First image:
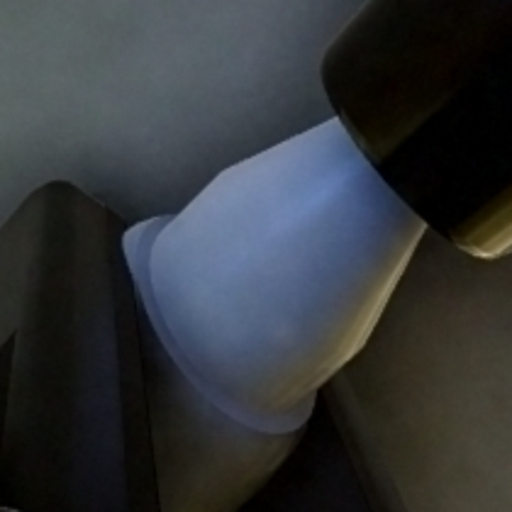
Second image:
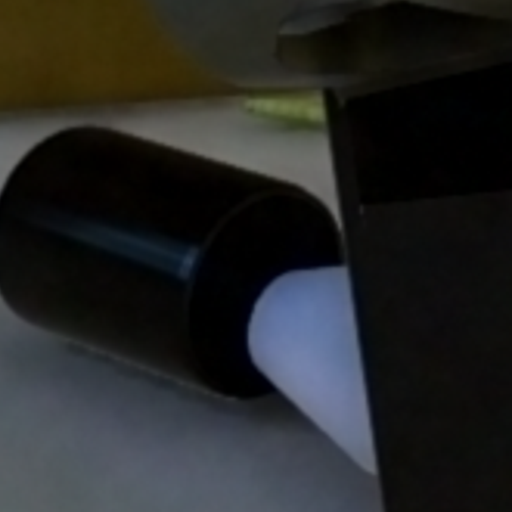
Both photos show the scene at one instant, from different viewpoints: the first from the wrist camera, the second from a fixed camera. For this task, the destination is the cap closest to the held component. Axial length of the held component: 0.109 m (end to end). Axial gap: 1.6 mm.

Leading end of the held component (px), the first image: (396, 154)
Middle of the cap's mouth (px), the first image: (411, 148)
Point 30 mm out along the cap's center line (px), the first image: (102, 437)
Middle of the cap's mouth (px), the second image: (267, 294)
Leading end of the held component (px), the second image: (290, 324)
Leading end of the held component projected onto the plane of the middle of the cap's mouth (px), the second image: (272, 318)
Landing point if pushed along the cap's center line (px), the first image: (413, 138)
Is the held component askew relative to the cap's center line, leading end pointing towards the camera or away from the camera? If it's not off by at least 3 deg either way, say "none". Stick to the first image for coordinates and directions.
none
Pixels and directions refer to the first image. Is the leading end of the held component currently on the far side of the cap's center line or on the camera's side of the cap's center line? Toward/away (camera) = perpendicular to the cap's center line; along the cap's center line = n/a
Far side
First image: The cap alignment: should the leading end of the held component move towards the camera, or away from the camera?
Towards
